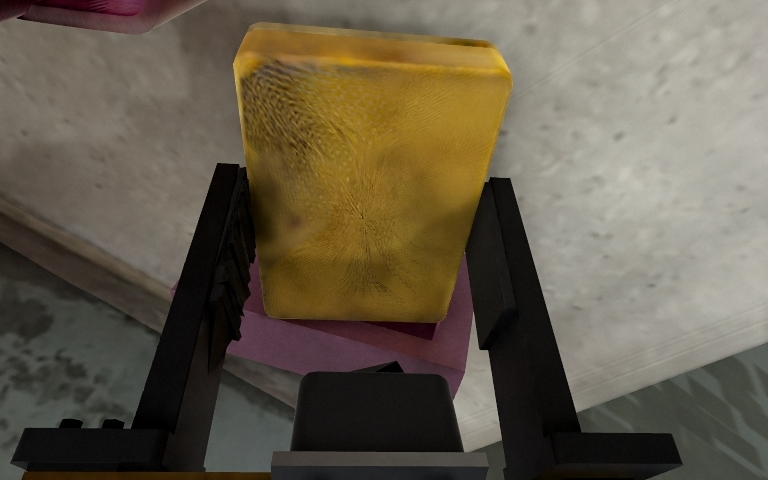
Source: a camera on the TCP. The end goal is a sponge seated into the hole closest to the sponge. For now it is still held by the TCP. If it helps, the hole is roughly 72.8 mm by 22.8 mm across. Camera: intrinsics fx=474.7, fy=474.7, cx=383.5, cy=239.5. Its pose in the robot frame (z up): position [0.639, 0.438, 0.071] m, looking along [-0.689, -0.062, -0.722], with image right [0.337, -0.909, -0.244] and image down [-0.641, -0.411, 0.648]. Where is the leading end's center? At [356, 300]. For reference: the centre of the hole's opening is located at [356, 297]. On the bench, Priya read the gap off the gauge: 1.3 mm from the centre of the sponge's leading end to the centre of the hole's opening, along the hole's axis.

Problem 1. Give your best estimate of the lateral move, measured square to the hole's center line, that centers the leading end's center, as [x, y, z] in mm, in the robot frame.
[-0.2, 0.7, -2.9]
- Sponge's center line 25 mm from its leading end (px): [359, 258]
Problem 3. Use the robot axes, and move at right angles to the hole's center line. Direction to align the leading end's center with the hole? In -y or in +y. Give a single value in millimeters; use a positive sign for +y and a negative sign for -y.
1
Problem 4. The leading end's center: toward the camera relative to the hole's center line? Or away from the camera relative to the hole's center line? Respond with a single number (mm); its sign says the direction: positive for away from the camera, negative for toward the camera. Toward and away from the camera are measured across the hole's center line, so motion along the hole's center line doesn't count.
-3
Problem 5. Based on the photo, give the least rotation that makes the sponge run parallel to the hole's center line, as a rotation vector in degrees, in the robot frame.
[0, 0, -1]
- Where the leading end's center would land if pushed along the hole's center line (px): [356, 302]
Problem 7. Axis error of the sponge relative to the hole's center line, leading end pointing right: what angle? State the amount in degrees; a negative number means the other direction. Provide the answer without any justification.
1
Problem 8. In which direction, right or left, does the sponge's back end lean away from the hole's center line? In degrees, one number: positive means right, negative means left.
-1
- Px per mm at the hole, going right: 2.4
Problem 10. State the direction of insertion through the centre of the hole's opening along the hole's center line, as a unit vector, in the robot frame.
[-0.97, -0.24, 0.00]
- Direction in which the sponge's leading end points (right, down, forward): [-0.09, 0.73, 0.68]
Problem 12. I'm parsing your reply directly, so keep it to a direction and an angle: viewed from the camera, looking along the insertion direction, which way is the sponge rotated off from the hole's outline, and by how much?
counterclockwise 16°
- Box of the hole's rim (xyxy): [264, 257, 444, 341]
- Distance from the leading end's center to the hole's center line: 3 mm
